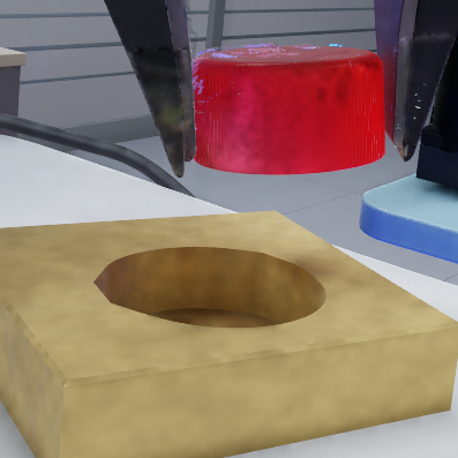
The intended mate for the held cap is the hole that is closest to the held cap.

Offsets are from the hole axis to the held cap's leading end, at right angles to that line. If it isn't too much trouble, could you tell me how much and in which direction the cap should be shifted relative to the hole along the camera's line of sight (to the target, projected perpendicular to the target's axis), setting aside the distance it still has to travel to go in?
14 mm toward the camera

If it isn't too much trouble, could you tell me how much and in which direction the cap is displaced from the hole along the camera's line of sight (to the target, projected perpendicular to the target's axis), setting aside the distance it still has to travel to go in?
14 mm away from the camera

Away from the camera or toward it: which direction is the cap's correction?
Toward the camera.

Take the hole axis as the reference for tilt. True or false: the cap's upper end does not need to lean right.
false

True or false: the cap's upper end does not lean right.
true

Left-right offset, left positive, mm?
-10 mm

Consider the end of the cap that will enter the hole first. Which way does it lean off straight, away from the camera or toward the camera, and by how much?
Toward the camera, 2.0°
